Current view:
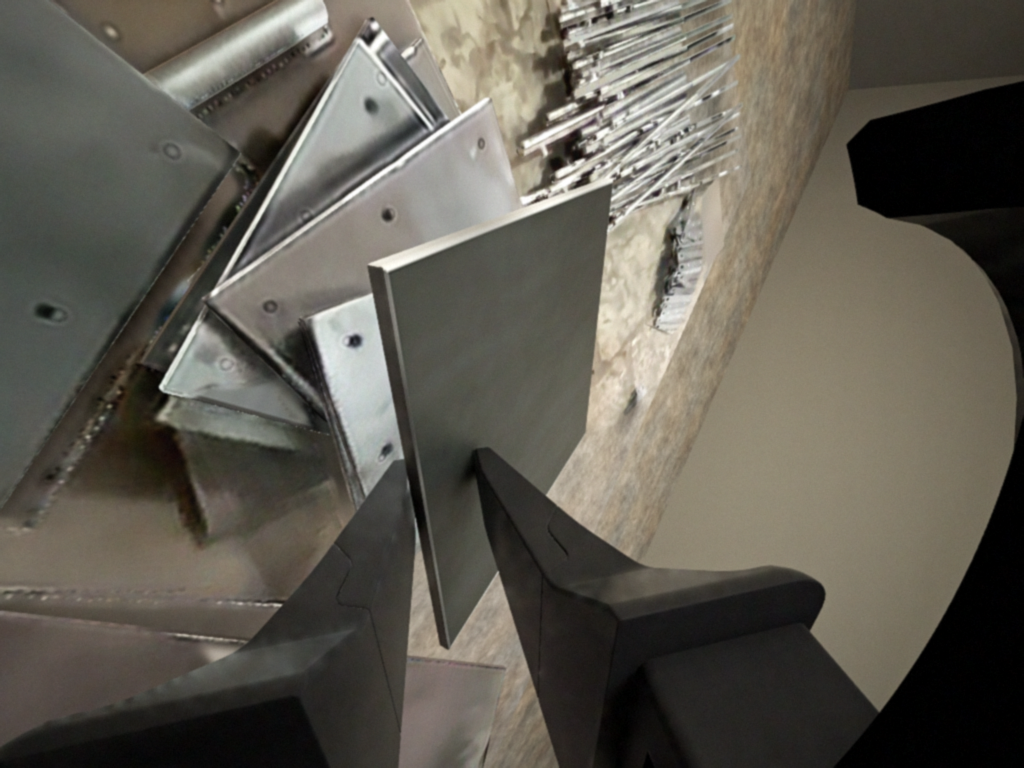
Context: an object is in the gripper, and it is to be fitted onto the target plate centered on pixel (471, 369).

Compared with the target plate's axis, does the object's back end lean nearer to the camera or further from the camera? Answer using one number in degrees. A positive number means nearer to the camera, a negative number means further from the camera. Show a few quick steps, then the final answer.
Leading end at x=528, y=392
10 mm back along its center line: x=554, y=399
If it were straight, that would be at x=551, y=401
The difference has a component of 2.8 px further from the camera
At about 1.45 px/mm, that's 2.8 / 1.45 = 1.9 mm
Its back end leans asin(1.9 / 10) = 11° that way, so its leading end points nearer to the camera
Answer: -11
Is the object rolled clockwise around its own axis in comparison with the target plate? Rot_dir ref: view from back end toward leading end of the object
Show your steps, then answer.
Across its leading end, its midline runs from x=526, y=512 to x=531, y=203
Matched to the target plate, that would run from x=528, y=508 to x=527, y=205
So it's rolled about 2° clockwise
Answer: Yes
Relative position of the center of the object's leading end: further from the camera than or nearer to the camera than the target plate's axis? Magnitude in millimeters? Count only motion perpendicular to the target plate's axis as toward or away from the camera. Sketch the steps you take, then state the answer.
Leading end at x=528, y=392, target plate at x=471, y=369
Gap along the axis ≈ 42.6 mm
Pushed straight on, it lands at x=447, y=360
Its miss has a component of 25.3 px nearer to the camera
Scale that way ≈ 1.61 px/mm
Offset = 25.3 / 1.61 = 15.7 mm
Answer: 15.7 mm nearer
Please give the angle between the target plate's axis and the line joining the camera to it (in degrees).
49
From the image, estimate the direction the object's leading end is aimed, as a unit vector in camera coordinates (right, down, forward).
[-0.88, -0.25, 0.41]
